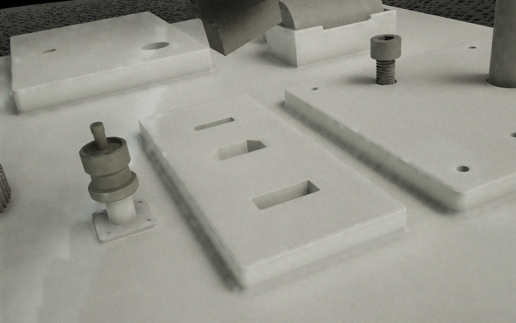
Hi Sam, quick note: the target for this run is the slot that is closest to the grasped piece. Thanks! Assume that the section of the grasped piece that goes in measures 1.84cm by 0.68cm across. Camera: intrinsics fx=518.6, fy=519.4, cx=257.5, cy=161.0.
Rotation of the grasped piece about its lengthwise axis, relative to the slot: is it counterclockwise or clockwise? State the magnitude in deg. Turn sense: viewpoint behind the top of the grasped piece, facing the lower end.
12 deg counterclockwise

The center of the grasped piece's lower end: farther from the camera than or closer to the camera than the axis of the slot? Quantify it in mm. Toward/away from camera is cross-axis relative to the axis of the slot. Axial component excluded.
0.3 mm closer

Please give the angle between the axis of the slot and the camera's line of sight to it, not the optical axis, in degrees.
59

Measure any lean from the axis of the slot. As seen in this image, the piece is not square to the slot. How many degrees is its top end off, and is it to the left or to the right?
6 degrees, to the left

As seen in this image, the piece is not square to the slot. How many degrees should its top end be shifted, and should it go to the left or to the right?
6 degrees, to the right

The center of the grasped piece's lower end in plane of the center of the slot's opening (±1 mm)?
no

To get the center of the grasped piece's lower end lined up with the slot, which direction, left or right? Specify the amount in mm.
5.9 mm right

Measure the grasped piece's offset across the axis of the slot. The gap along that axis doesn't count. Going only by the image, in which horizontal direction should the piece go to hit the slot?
Rightward

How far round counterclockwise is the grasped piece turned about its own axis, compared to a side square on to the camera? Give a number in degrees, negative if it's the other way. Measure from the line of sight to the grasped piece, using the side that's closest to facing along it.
+31

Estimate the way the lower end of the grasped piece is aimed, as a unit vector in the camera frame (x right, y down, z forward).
[0.20, 0.70, 0.68]

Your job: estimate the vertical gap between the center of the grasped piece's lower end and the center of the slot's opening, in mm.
47.9

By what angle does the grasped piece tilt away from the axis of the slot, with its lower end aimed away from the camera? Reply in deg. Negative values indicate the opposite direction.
+16

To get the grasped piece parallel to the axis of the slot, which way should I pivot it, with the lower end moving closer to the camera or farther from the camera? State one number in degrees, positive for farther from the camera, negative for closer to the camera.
-16

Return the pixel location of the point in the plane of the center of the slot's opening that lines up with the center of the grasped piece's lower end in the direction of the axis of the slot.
(265, 196)

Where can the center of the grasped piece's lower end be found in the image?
(246, 34)
